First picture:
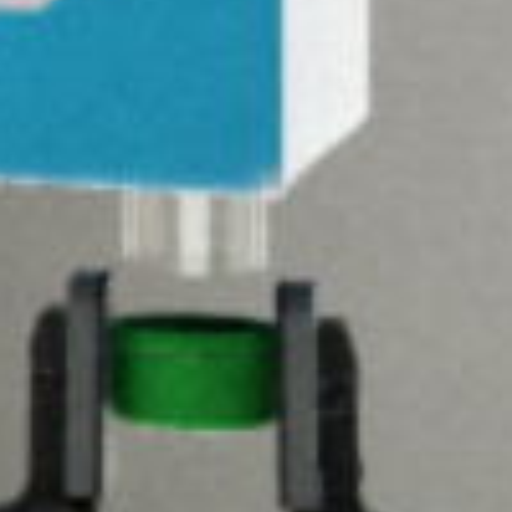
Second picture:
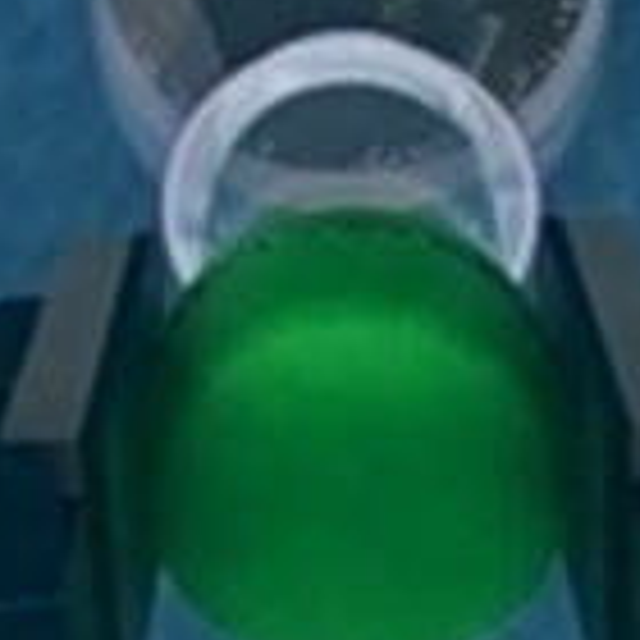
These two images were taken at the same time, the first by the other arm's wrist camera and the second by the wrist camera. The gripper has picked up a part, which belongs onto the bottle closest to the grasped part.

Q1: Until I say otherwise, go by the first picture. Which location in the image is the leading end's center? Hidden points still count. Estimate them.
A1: [194, 323]
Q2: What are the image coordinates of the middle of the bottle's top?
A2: [193, 262]
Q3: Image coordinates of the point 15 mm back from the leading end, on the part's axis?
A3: [195, 409]
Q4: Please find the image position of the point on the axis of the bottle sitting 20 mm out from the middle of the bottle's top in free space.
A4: [193, 376]
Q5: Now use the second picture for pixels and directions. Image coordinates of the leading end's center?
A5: [352, 393]
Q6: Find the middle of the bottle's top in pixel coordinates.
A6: [350, 304]
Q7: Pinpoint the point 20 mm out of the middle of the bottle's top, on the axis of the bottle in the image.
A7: [352, 437]
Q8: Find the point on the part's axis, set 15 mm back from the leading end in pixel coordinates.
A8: [356, 490]
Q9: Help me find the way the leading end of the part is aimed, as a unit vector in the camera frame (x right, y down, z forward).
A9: [0.03, -0.32, 0.95]
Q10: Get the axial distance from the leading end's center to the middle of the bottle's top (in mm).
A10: 11.1 mm
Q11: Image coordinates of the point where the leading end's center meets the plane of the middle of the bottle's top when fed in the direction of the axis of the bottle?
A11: [351, 322]
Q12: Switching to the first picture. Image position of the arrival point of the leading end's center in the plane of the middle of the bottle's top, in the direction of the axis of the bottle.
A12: [194, 261]
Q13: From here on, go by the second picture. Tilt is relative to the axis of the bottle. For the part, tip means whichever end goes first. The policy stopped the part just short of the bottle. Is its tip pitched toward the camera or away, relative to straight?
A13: Its tip is pitched away from the camera.
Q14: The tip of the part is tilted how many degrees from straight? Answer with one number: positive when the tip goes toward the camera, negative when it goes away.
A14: -4°
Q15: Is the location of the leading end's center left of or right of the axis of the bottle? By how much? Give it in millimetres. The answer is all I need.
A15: 0.0 mm
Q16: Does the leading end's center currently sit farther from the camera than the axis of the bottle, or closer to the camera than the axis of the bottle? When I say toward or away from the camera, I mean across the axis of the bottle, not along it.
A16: Farther
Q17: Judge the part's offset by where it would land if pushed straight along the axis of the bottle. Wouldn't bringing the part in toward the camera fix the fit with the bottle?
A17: Yes
